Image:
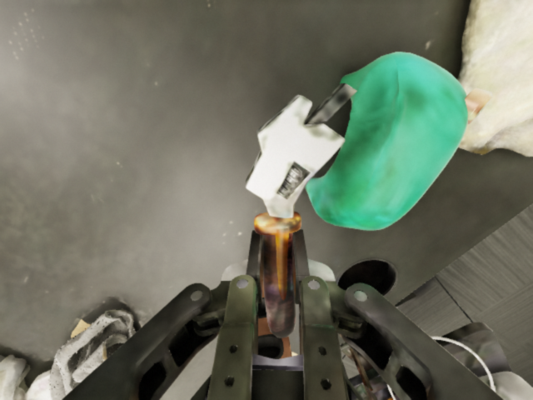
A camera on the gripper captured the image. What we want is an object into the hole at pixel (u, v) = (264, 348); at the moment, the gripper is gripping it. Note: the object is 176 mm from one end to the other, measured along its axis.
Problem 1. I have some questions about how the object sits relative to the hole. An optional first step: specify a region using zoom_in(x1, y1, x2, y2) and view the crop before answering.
zoom_in(210, 250, 350, 390)
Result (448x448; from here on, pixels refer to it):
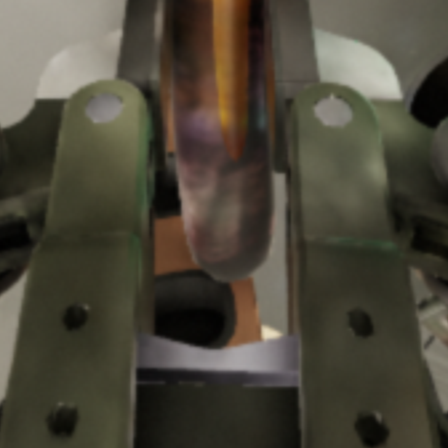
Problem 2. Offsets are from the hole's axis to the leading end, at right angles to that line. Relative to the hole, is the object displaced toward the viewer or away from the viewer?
Away from the viewer
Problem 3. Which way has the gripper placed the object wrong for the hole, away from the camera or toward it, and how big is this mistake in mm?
Away from the camera, 6 mm.
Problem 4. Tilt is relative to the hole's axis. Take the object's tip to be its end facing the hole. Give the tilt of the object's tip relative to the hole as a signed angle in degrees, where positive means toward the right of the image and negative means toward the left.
-6°
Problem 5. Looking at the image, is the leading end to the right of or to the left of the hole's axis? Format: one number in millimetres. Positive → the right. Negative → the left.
+16
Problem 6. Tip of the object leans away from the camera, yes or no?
Yes
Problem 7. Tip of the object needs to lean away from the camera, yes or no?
No
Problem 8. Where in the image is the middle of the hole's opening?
(176, 315)
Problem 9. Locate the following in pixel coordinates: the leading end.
(232, 266)
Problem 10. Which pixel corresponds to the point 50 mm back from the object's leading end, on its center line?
(228, 123)
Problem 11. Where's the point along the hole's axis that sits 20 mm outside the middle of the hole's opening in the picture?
(162, 262)
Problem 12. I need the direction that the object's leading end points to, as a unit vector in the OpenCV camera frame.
[0.05, 0.89, 0.46]
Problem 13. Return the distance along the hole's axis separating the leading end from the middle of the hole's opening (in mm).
2 mm
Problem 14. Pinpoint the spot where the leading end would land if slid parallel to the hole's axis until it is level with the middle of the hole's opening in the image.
(233, 272)
